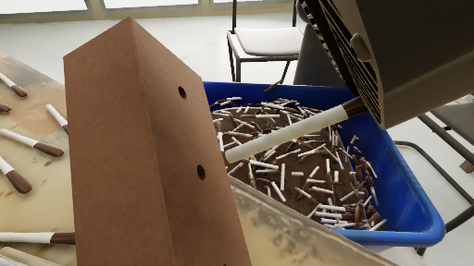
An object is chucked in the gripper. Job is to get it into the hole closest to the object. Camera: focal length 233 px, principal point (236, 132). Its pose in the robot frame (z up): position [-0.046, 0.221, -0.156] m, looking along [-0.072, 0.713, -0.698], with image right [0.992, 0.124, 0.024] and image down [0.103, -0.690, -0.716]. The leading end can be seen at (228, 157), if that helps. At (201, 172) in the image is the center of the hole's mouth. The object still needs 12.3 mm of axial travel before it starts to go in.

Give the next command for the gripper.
Shift the object 1.8 mm toward the bottom of the picture and 1.5 mm further from the camera. Then push it straight in.
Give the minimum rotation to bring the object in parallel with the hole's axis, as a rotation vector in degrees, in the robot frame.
[0, 2, 0]
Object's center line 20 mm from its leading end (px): (281, 136)
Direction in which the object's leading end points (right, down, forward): [-0.88, 0.37, 0.28]
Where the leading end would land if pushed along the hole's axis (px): (197, 168)
